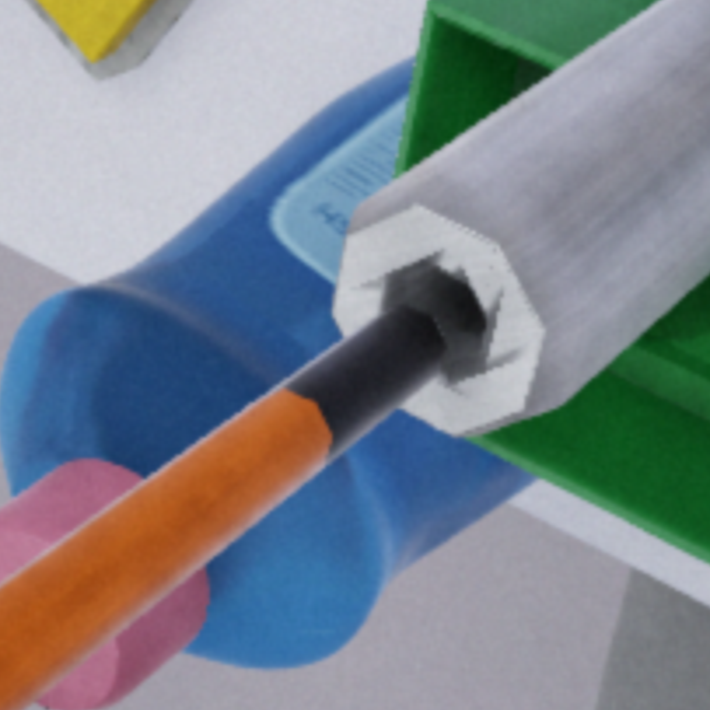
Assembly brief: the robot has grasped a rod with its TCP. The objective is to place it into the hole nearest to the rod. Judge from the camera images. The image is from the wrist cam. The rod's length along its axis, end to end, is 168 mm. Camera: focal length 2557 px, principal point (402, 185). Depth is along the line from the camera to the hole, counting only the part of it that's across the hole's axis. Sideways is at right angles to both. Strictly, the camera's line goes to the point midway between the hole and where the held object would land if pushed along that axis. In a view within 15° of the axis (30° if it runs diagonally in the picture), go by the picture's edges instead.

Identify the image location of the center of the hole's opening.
(434, 322)
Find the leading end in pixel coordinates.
(419, 335)
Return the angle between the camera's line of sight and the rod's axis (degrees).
28
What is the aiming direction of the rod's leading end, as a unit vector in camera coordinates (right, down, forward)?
[0.38, -0.23, 0.90]
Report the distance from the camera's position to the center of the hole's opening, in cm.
22.8 cm
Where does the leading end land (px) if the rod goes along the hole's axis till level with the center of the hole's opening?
(433, 324)
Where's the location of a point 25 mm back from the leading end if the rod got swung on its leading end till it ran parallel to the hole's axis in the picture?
(258, 460)
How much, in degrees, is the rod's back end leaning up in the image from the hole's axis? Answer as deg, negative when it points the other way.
0
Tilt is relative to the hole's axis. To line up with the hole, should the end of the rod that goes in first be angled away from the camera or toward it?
toward
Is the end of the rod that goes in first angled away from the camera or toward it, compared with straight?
away
